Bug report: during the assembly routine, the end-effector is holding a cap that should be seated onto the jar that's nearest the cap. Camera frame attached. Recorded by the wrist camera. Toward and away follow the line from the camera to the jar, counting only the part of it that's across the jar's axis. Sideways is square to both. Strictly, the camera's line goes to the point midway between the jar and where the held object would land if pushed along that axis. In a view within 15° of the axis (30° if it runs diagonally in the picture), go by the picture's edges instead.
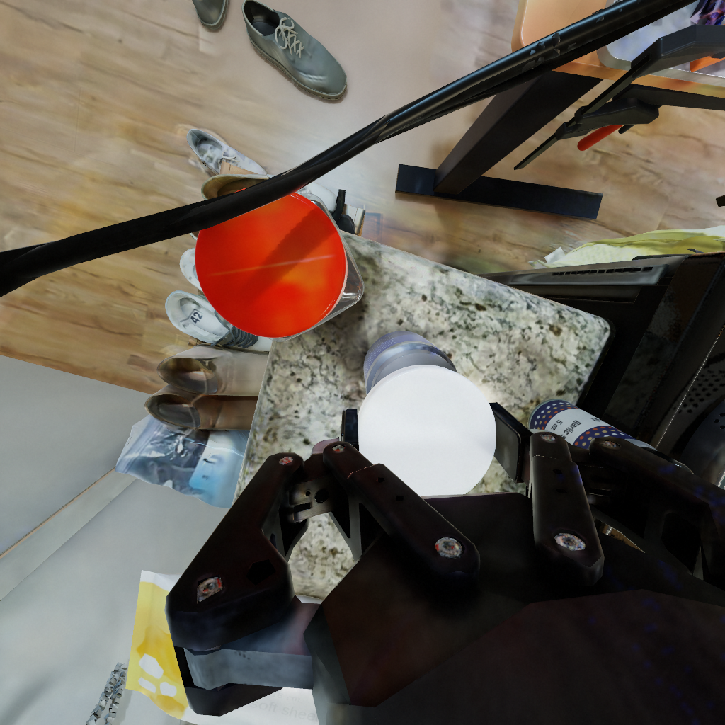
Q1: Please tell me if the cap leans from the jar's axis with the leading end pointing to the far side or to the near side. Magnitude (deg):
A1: 10 degrees to the far side

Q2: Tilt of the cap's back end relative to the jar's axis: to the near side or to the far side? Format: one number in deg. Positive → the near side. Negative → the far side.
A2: 10

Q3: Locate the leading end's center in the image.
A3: (422, 431)

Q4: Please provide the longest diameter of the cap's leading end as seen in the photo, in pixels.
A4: 134

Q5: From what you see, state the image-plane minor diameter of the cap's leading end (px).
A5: 130

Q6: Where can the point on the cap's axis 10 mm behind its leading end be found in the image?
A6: (426, 436)

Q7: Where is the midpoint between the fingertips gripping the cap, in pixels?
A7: (417, 420)

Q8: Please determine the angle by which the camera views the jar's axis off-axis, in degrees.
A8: 23

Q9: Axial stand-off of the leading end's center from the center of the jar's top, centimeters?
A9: 4.70 cm

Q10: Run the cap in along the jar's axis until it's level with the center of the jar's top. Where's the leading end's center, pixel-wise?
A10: (406, 398)
